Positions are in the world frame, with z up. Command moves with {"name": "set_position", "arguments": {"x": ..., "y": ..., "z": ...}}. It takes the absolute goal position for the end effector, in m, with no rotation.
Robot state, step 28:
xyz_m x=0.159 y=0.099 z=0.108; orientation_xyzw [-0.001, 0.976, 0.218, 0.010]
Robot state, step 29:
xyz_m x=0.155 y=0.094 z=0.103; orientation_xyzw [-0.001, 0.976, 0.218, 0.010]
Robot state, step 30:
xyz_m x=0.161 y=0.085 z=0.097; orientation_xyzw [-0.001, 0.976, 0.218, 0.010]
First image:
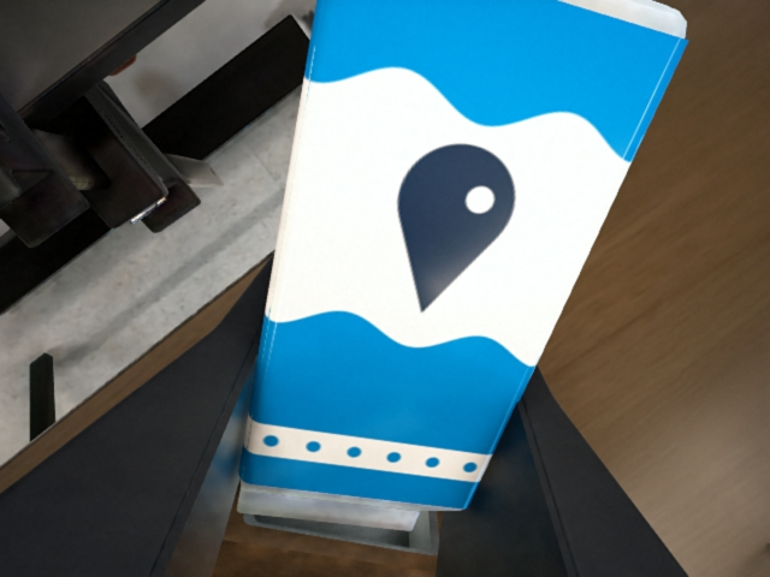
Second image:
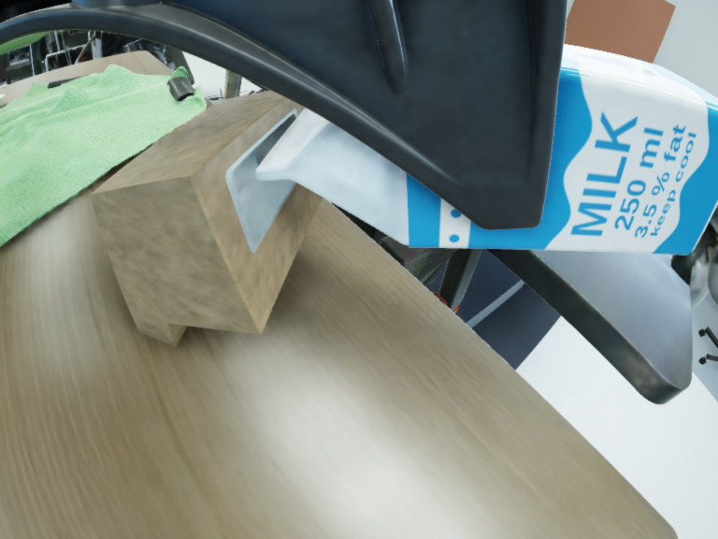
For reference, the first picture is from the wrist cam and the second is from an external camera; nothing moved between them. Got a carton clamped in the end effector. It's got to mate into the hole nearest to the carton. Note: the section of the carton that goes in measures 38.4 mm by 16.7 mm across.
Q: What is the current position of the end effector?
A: x=0.161 y=0.085 z=0.097

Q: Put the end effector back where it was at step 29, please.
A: {"name": "set_position", "arguments": {"x": 0.155, "y": 0.094, "z": 0.103}}
